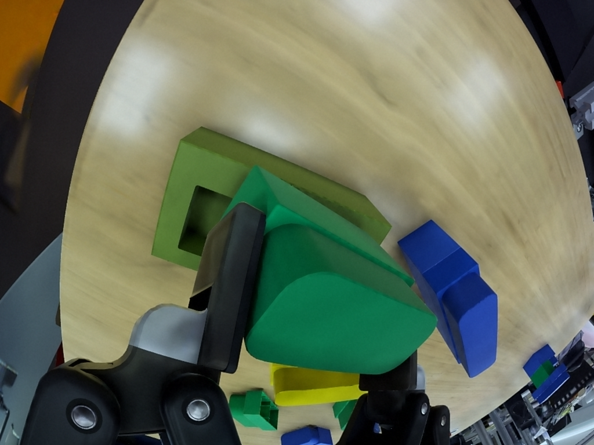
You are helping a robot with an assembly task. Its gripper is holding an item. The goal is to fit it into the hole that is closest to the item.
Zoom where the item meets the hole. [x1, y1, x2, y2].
[200, 20, 570, 390]
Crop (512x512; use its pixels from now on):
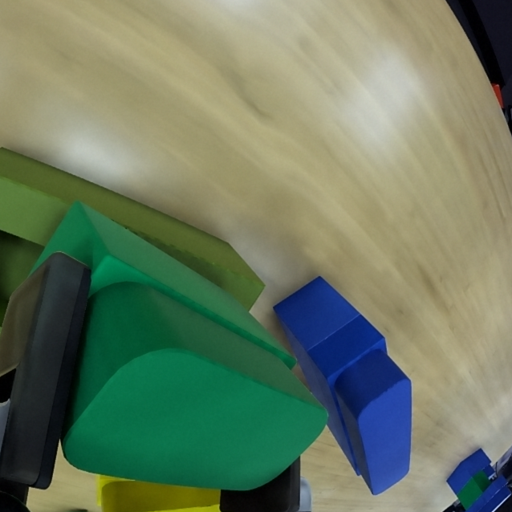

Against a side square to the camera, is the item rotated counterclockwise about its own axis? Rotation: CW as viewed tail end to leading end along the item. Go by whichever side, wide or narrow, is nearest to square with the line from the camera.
yes

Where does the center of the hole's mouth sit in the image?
(74, 307)

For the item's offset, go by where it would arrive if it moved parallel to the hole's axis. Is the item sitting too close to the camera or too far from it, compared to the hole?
Too close

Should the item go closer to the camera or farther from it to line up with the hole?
Farther

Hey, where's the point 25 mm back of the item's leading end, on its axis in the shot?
(164, 342)

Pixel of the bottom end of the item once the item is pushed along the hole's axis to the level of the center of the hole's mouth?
(132, 281)

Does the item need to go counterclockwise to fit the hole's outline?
Yes

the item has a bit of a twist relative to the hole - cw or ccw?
cw

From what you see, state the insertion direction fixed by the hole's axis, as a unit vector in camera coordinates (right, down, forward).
[-0.12, -0.46, 0.88]

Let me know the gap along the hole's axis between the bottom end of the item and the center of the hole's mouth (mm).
8.7

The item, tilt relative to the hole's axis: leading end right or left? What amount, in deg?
9° left

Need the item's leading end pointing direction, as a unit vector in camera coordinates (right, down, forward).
[-0.28, -0.44, 0.85]

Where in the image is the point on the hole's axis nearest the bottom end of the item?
(73, 322)

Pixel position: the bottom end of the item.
(135, 294)

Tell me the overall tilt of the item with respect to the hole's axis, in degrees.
9
